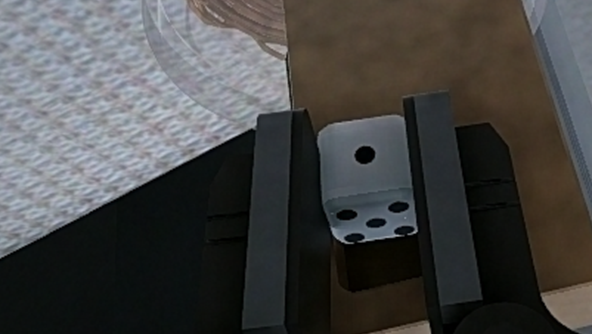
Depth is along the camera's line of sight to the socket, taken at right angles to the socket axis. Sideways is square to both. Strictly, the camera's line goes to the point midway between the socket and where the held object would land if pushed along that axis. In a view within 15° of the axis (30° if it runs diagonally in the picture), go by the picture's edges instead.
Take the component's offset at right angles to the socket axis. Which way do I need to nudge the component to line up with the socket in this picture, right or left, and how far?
Left, 2 mm
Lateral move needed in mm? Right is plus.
-2 mm
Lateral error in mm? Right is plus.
2 mm
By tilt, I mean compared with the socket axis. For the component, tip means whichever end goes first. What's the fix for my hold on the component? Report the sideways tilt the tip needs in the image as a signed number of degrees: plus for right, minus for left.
3°
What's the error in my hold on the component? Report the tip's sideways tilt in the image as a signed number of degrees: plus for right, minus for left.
-3°
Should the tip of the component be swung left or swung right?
It should be swung right.
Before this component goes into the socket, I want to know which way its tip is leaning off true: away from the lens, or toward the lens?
Away from the lens
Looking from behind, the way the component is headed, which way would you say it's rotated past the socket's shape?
Clockwise.
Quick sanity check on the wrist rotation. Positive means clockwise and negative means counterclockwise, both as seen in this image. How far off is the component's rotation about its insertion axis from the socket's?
3°
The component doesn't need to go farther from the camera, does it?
No, it doesn't.
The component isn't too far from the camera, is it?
Yes, it is.
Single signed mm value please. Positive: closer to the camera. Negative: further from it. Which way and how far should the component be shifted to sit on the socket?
3
